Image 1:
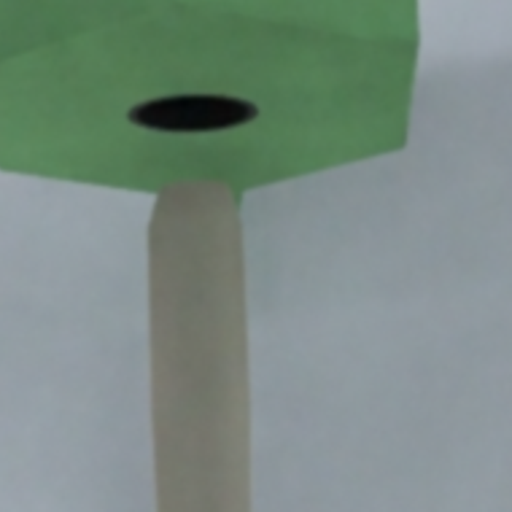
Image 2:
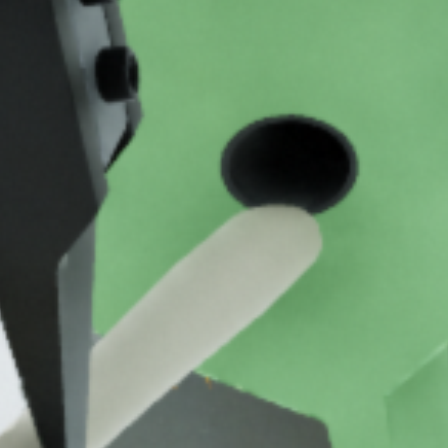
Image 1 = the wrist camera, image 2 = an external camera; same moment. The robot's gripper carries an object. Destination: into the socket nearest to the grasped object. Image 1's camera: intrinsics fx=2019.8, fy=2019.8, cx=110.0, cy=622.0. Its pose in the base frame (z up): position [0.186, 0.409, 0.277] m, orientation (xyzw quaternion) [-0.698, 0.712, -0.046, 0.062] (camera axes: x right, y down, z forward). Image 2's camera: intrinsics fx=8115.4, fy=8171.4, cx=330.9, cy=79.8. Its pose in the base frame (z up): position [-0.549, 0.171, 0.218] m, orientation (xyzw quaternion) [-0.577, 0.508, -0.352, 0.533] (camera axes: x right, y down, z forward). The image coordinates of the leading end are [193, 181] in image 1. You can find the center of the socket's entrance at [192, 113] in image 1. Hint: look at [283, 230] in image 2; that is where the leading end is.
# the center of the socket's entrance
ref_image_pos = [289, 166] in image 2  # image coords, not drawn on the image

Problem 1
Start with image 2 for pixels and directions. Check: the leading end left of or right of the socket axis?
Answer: Right
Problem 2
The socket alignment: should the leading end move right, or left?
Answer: Left
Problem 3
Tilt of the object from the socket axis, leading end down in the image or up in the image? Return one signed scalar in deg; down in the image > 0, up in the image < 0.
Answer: 1
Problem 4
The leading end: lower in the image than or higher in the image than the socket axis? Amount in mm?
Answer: Lower, 6 mm
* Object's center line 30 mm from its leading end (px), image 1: [201, 422]
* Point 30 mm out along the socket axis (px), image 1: [199, 359]
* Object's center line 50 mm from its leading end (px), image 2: [166, 338]
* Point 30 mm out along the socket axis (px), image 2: [220, 230]
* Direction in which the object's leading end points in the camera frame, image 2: [0.23, -0.20, 0.95]
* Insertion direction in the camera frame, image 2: [0.23, -0.21, 0.95]
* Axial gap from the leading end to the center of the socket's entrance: 6 mm
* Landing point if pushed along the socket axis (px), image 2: [296, 217]
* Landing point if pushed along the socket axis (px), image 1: [192, 132]
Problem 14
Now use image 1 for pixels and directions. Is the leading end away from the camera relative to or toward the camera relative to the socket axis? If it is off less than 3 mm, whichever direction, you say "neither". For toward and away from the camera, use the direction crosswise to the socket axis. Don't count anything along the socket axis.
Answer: Away
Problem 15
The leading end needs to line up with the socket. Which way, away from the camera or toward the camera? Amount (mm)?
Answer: Toward, 6 mm
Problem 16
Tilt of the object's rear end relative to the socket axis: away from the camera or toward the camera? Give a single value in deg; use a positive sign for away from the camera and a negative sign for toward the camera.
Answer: -1
